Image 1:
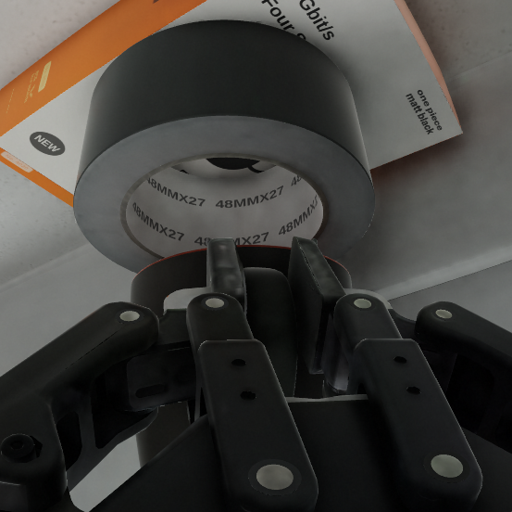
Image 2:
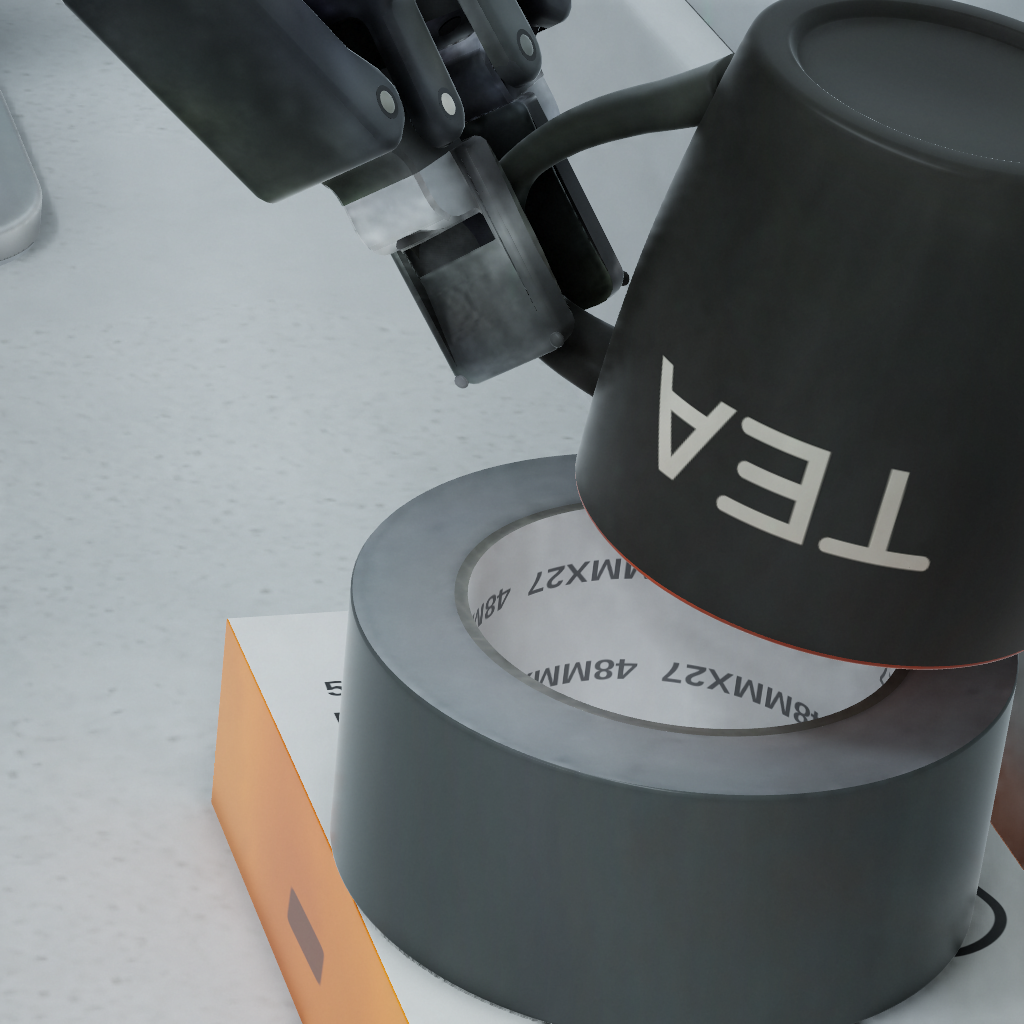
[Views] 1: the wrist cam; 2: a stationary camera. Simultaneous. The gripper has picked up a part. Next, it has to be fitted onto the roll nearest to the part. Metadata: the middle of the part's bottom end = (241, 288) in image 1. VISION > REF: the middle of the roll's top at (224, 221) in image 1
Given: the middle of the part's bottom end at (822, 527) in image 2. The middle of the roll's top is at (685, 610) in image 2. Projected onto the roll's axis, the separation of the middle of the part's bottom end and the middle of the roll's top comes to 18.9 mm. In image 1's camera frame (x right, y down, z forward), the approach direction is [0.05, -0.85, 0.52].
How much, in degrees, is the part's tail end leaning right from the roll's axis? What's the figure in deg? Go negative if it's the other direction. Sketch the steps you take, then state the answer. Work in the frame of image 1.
Leading end at (241, 288)
10 mm back along its center line: (241, 312)
If it were straight, that would be at (241, 311)
The difference has a component of 0.2 px right
At about 2.54 px/mm, that's 0.2 / 2.54 = 0.1 mm
Its tail end leans asin(0.1 / 10) = 1° that way, so its leading end points left
Answer: 1

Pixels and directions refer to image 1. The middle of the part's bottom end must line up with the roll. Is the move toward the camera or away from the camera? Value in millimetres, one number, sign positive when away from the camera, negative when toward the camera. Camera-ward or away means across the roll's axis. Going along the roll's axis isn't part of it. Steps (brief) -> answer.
Image 1: leading end at (241, 288), roll at (224, 221)
Image 2: leading end at (822, 527), roll at (685, 610)
Let g be the gap along the axis, d the offset away from image 1's camera, and s the offset to the right in image 1
s ≈ 6.0 mm
In image 1 it looks 27.0 mm out along the axis: 0.83 g + 0.56 d - 0.01 s = 27.0
In image 2 it looks 21.2 mm across the axis (right is positive): 0.98 d + 0.18 s = 21.2
Solving: g = 18.8 mm, d = 20.5 mm
Answer: -20.5

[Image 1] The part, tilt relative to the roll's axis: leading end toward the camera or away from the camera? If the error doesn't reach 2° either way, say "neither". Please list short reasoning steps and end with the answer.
Leading end at (241, 288)
10 mm back along its center line: (241, 312)
If it were straight, that would be at (241, 311)
The difference has a component of 1.3 px away from the camera
At about 1.07 px/mm, that's 1.3 / 1.07 = 1.2 mm
Its tail end leans asin(1.2 / 10) = 7° that way, so its leading end points toward the camera
Answer: Toward
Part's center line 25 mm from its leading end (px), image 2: (861, 402)
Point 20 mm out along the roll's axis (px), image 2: (700, 510)
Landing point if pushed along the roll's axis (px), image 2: (807, 622)
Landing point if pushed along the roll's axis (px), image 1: (240, 248)

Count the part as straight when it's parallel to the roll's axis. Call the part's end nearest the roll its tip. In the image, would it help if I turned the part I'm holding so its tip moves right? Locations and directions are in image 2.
Yes

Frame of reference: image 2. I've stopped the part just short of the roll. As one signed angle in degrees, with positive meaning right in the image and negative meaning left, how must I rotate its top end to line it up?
-7°
